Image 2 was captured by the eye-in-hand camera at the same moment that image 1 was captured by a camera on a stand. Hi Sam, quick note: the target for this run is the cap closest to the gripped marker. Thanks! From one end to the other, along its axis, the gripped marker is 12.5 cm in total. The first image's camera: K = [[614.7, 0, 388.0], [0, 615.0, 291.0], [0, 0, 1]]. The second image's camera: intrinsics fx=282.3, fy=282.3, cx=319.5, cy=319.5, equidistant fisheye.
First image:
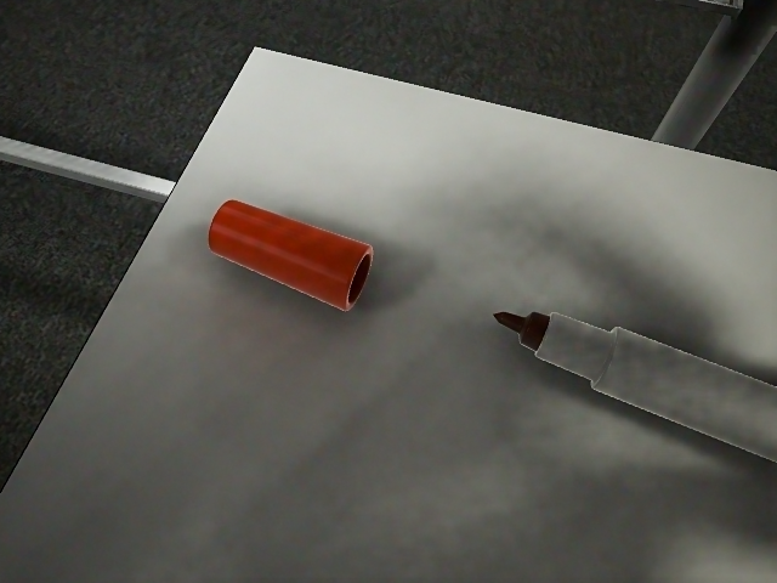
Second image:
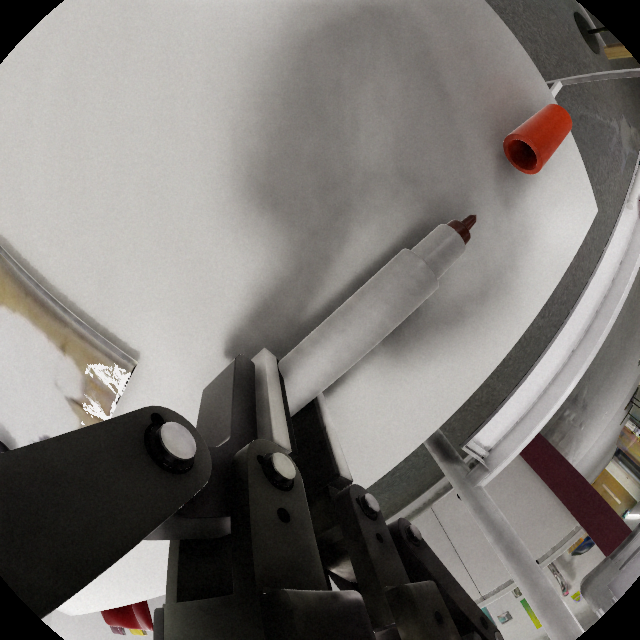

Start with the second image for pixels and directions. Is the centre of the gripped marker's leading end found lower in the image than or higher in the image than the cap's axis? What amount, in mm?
lower, 3 mm
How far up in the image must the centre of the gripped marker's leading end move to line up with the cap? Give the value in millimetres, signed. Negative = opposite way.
3
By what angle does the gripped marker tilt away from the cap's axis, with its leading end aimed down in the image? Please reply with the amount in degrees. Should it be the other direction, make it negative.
0.4
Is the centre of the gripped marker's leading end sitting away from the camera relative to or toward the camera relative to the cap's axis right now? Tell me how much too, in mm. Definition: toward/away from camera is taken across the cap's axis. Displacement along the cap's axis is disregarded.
away, 3 mm
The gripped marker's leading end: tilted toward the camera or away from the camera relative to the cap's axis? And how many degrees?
away, 0.2°
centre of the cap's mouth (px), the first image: [359, 279]
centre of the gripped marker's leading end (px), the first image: [492, 314]
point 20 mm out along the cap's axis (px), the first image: [440, 310]
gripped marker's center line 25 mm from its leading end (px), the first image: [598, 355]
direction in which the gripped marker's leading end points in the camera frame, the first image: [-0.92, -0.36, 0.16]
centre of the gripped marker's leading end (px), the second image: [476, 214]
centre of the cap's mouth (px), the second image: [521, 155]
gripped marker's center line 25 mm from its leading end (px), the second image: [423, 265]
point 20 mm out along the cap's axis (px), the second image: [492, 183]
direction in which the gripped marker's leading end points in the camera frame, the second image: [0.73, -0.67, -0.12]
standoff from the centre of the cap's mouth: 31 mm
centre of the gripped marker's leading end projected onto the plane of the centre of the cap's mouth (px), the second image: [524, 165]
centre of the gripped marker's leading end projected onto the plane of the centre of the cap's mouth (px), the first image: [367, 266]
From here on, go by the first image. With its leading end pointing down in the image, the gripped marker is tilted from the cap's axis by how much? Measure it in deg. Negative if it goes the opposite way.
-0.4
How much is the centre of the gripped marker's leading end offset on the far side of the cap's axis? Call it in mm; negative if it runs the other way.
3
